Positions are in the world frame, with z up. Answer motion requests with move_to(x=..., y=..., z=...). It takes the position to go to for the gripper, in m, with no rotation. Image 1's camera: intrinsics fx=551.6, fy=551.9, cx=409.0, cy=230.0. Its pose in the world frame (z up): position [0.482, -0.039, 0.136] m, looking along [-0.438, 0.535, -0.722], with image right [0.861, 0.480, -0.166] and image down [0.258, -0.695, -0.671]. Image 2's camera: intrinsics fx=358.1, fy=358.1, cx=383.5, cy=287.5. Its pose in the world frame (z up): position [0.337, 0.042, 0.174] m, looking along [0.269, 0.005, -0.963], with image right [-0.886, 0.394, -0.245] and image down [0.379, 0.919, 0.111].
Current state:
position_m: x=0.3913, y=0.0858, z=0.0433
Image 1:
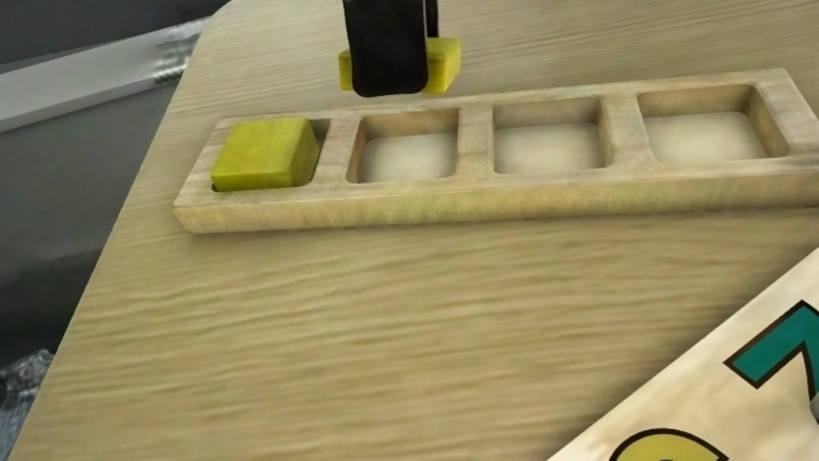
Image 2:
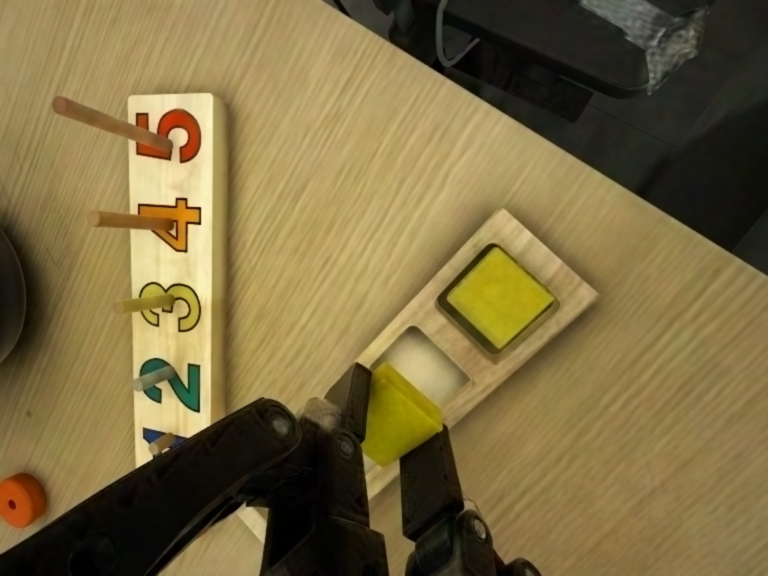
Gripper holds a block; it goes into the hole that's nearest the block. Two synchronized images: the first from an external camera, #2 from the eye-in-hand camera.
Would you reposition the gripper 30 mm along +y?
move_to(x=0.3913, y=0.1158, z=0.0433)
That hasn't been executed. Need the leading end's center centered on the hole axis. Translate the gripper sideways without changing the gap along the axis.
move_to(x=0.3844, y=0.0882, z=0.0433)
